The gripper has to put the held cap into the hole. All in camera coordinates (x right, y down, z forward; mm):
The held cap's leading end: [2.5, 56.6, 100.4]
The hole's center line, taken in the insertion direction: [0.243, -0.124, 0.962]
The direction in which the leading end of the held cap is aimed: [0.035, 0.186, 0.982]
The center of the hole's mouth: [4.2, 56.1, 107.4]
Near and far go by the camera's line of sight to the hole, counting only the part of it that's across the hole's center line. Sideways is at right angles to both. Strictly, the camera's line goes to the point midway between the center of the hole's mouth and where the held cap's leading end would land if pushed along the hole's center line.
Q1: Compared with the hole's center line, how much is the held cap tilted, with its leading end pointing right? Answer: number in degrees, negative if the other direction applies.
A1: -6
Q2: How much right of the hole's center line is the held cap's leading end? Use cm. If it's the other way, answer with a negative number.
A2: 0.00
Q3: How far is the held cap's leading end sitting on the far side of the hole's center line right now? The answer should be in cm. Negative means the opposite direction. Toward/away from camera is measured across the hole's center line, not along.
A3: -0.05
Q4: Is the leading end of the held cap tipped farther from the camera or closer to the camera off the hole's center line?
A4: farther
